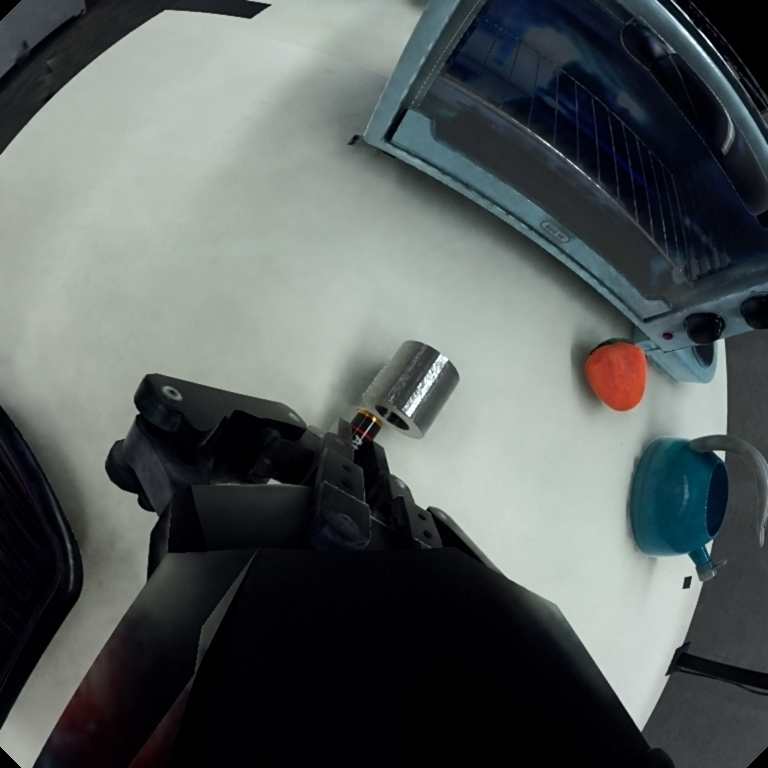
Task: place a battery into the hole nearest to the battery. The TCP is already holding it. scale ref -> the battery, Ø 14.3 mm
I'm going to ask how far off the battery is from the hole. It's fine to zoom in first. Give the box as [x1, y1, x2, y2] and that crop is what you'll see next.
[320, 350, 440, 470]
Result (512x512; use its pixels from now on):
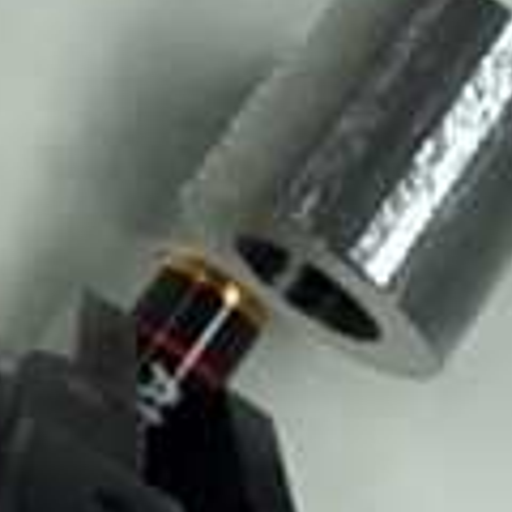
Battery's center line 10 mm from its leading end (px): [169, 357]
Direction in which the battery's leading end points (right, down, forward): [0.55, -0.77, 0.32]
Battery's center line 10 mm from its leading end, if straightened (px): [168, 357]
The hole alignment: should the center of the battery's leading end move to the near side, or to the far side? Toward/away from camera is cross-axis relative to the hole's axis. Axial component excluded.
Near side
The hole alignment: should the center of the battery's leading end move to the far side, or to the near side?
Near side
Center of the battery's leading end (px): [220, 286]
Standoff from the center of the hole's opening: 4.5 mm
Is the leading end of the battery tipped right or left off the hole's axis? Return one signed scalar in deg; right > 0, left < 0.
-0.6
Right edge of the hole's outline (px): [379, 341]
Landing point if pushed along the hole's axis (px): [242, 255]
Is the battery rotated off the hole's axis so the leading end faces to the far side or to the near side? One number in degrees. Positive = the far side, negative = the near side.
0.2
